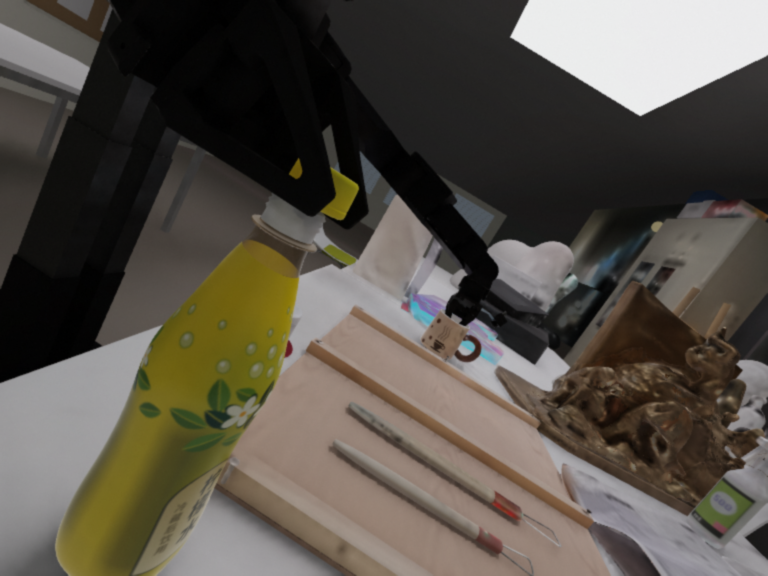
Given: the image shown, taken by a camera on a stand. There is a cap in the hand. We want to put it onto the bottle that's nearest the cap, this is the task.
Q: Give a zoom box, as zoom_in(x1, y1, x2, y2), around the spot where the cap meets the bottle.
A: zoom_in(240, 130, 380, 270)
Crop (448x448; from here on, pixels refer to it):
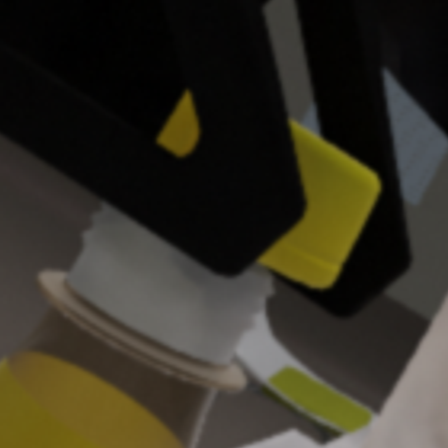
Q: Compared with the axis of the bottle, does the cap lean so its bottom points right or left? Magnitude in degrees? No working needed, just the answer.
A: 1 degree left
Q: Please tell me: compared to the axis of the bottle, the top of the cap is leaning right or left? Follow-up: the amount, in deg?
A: 1 degree right
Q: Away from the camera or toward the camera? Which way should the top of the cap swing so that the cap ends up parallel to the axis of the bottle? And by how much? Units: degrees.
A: 1 degree away
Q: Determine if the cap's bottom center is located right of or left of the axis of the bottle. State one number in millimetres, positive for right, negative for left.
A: 4.9
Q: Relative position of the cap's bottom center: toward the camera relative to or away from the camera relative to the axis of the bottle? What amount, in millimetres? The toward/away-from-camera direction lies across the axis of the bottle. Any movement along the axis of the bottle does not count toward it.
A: Can't tell exactly from this view: probably between 9.0 mm toward and 9.0 mm away. I'd look again from closer, or from another side.
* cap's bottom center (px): (235, 234)
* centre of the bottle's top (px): (195, 233)
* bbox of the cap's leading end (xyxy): [136, 176, 328, 291]
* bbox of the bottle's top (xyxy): [111, 186, 276, 280]
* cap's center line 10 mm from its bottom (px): (268, 173)
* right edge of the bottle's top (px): (276, 279)
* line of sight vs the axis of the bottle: 84 degrees
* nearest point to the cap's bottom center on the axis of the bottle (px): (203, 218)
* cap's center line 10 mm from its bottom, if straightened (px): (267, 172)
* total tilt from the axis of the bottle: 1 degree
